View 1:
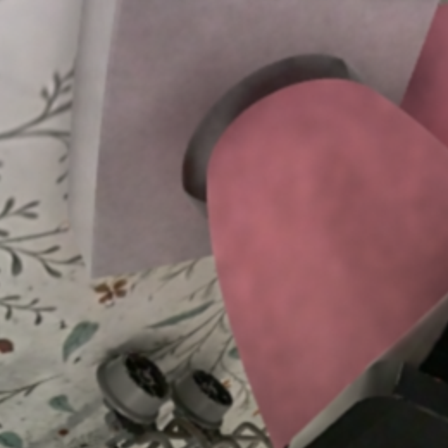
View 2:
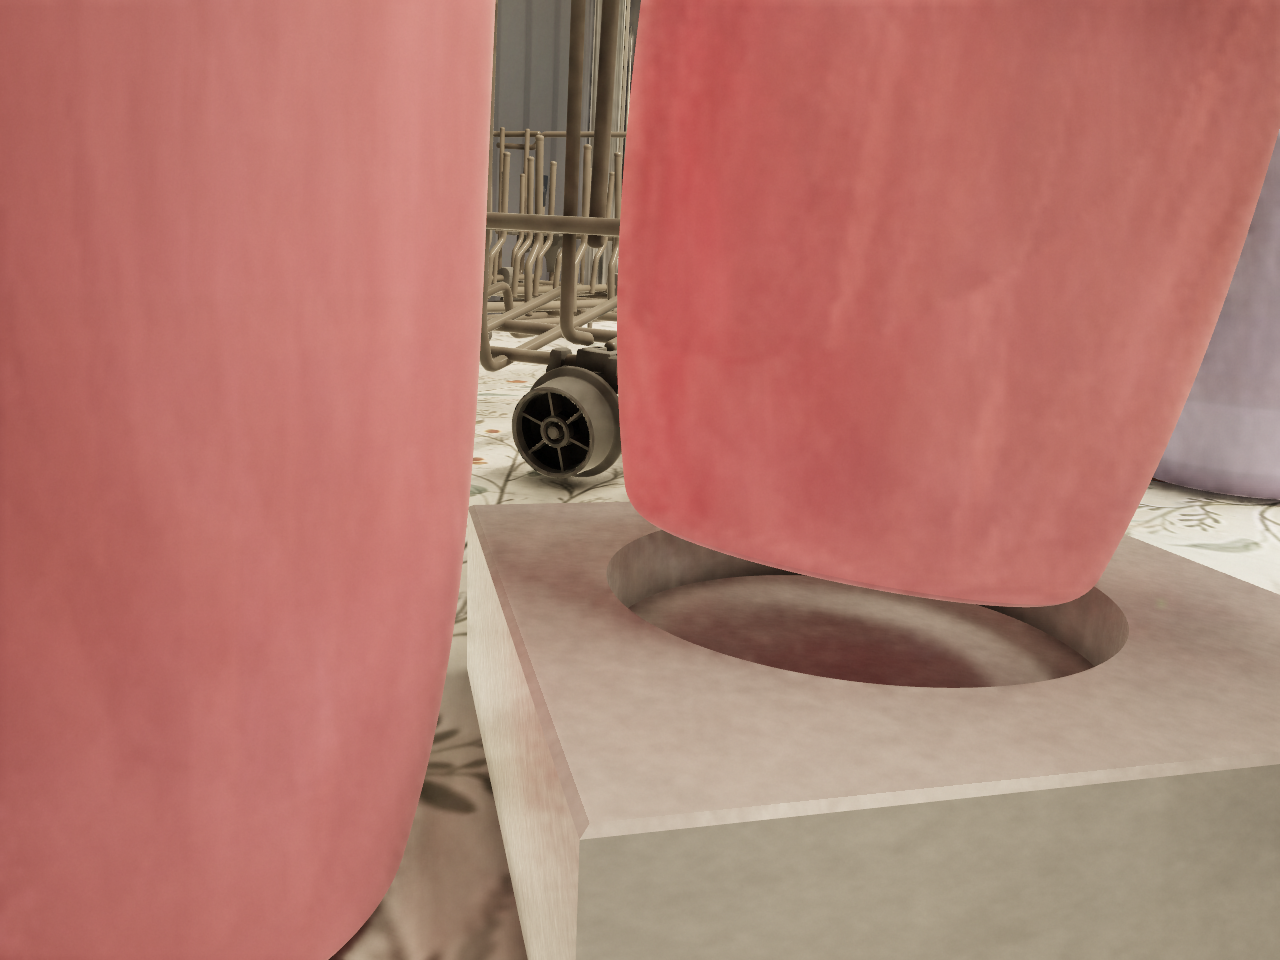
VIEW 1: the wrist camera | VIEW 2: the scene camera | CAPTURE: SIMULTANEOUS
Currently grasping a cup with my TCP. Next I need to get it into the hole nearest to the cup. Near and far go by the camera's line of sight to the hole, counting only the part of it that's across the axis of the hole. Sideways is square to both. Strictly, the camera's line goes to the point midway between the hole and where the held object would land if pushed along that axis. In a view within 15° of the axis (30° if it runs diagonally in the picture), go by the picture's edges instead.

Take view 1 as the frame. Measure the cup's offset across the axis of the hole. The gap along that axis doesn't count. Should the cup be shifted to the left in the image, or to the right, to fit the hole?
It should be shifted to the left.
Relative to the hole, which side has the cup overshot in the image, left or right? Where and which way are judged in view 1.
Right
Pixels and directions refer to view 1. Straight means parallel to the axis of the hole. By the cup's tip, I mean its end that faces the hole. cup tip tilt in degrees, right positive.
10.0
